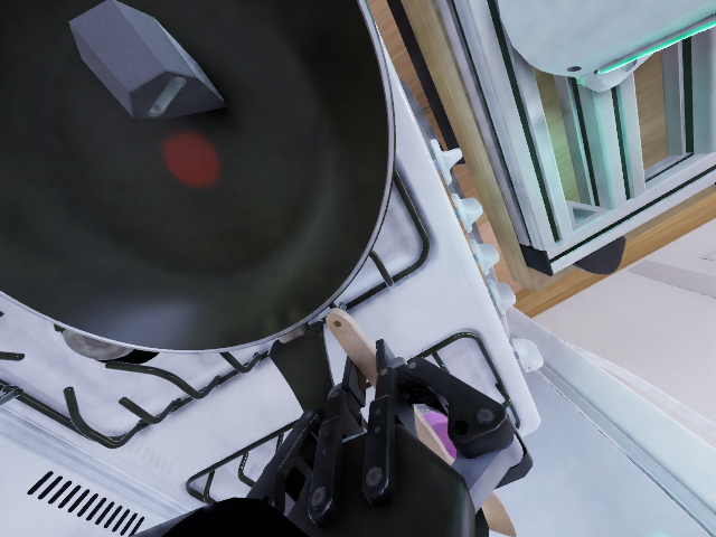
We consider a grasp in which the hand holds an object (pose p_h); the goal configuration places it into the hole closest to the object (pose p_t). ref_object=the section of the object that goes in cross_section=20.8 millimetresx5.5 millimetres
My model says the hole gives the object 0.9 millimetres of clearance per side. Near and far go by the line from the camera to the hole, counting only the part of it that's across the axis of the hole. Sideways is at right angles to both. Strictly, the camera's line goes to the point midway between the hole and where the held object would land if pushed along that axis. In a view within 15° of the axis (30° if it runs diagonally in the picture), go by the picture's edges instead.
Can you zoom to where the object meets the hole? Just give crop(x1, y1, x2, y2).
crop(110, 0, 530, 420)
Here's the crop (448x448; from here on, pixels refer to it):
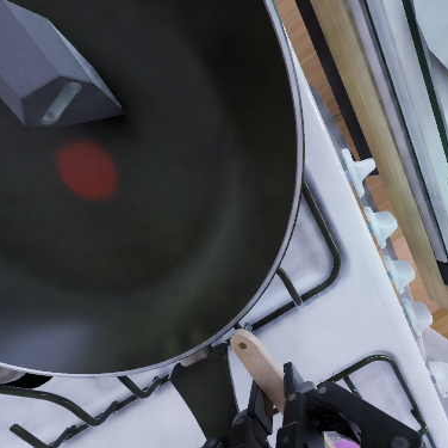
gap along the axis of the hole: 144 mm
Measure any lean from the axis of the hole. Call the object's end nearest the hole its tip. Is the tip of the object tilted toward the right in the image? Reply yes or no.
yes
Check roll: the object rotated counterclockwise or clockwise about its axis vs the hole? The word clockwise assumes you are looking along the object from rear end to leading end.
counterclockwise
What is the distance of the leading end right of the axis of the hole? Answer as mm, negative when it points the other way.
-3
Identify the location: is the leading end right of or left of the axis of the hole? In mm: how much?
left, 3 mm
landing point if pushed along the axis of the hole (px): [53, 108]
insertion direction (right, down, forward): [-0.53, -0.77, -0.35]
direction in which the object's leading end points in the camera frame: [-0.52, -0.80, -0.30]
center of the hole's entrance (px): [60, 104]
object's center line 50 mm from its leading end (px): [274, 384]
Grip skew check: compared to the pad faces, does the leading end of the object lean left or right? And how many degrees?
0°
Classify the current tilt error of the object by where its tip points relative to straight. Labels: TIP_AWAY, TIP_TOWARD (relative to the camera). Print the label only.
TIP_AWAY
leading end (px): [235, 332]
